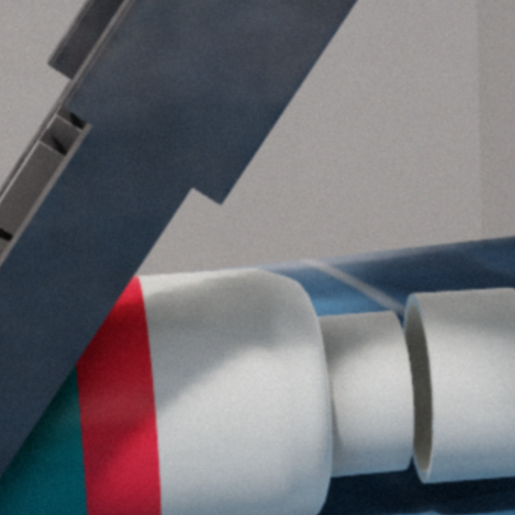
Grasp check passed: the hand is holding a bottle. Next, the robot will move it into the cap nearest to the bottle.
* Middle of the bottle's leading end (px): (397, 390)
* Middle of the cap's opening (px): (417, 388)
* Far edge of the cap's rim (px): (405, 389)
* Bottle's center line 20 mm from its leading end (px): (241, 403)
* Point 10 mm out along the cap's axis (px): (340, 393)
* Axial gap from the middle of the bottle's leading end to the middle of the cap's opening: 2.7 mm
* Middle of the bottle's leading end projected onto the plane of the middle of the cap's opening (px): (417, 388)
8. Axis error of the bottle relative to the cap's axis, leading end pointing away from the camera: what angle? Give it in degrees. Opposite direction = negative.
2.9
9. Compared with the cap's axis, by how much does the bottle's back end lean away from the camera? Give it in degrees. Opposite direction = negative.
-2.9
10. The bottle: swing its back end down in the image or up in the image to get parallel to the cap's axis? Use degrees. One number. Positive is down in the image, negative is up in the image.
-1.0
